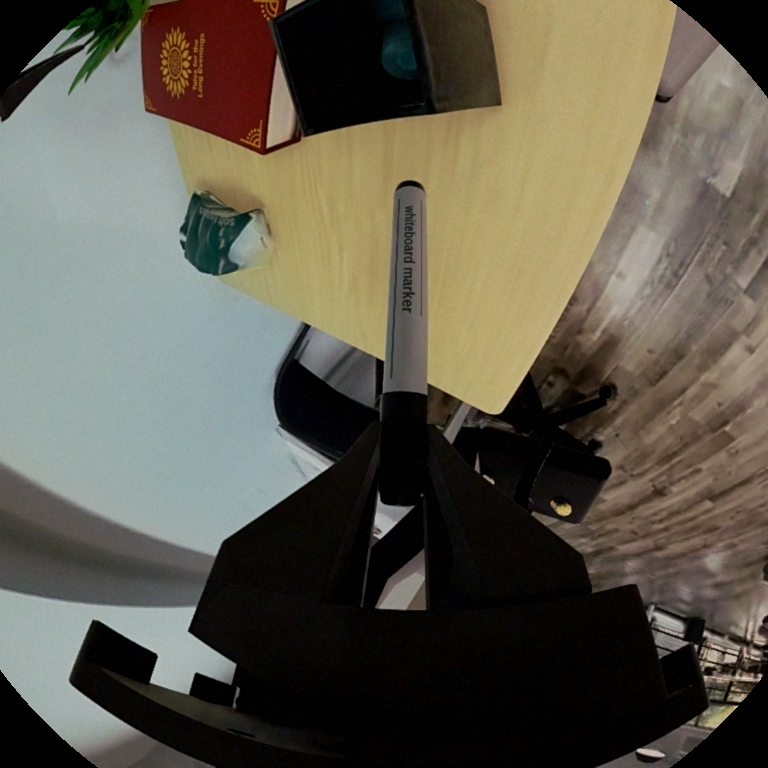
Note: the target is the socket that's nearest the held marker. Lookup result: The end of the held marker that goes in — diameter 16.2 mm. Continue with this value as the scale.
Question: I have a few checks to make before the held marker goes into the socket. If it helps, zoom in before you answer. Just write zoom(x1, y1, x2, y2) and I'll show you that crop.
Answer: zoom(210, 0, 540, 330)
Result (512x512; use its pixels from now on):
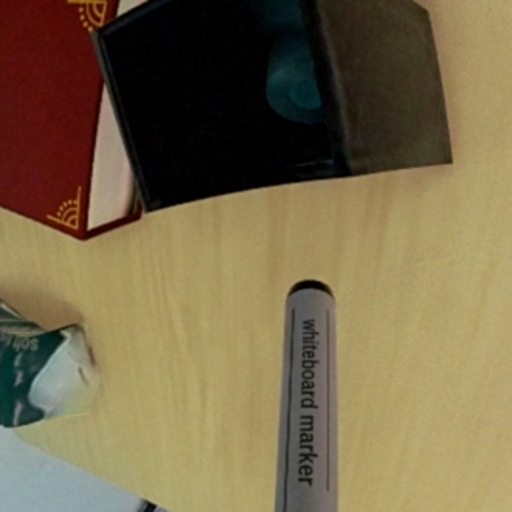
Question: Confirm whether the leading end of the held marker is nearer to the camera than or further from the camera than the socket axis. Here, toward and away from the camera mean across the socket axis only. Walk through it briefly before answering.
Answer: Leading end at [310, 293], socket at [309, 94]
Gap along the axis ≈ 121.7 mm
Pushed straight in, it lands at [309, 88]
Its miss has a component of 5.9 px nearer to the camera
Scale that way ≈ 1.62 px/mm
Offset = 5.9 / 1.62 = 3.6 mm
Final answer: Nearer
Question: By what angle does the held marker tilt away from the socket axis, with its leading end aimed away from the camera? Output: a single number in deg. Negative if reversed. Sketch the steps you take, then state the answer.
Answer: If it were straight, the held marker would be seen about 57° from end-on
It's seen about 43° from end-on
Its tail end leans 57 - 43 = 14° nearer to the camera, so its leading end points further from the camera
Final answer: 14
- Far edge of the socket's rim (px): [310, 108]
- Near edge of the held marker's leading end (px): [310, 277]
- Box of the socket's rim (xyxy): [289, 80, 329, 108]
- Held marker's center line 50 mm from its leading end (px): [308, 418]
